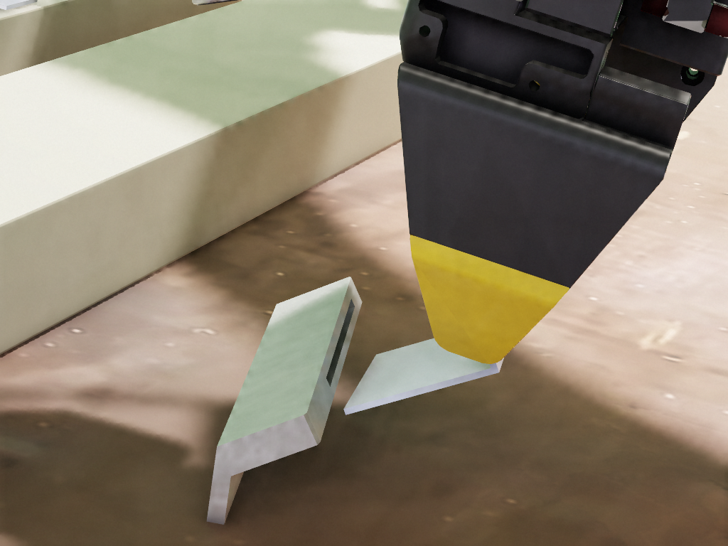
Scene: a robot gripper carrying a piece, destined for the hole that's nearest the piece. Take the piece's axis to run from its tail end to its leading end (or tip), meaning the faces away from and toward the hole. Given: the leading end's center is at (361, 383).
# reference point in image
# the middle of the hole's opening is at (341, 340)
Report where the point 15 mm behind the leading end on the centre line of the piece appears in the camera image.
(419, 366)
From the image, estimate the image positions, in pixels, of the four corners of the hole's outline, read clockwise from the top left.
(351, 298), (354, 306), (330, 386), (326, 378)
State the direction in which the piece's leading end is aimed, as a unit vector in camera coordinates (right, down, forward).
[-0.94, 0.28, 0.19]
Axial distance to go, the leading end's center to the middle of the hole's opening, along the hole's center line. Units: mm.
1.8 mm
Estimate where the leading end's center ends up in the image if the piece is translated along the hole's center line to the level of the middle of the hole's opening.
(354, 385)
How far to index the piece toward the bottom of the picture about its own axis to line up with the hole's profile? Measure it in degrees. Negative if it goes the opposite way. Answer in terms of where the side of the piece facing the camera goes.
8
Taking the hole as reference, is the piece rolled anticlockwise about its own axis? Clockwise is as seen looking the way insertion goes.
No
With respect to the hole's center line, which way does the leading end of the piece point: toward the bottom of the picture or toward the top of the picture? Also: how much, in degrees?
4° up
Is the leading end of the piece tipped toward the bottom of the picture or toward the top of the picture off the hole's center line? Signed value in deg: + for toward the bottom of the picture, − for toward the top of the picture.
-4
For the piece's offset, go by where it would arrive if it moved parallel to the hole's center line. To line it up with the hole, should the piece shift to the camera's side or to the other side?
the other side
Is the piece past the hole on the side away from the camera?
No
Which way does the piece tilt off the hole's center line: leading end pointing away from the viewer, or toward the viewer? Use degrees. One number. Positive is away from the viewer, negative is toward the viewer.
-1
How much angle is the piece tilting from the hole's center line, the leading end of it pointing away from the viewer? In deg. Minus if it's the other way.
-1
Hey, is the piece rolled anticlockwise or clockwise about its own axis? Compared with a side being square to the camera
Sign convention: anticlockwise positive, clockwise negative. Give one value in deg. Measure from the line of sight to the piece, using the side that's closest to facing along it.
11
